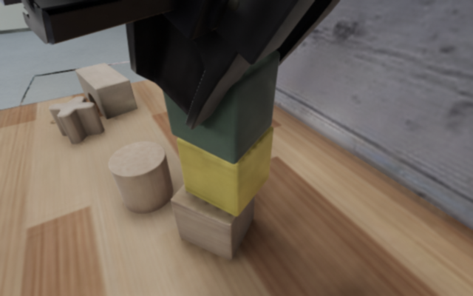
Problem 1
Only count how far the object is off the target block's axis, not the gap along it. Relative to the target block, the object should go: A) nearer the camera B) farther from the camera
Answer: B
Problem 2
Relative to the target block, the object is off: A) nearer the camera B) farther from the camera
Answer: A
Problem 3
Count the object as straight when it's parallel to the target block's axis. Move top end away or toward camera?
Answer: away
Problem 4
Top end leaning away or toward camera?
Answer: toward
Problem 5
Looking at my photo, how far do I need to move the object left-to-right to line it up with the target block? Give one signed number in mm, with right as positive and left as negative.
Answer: +1.2 mm
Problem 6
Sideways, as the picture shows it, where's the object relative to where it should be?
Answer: Too far left
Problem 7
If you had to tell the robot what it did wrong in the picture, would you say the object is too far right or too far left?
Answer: I'd say it's too far left.
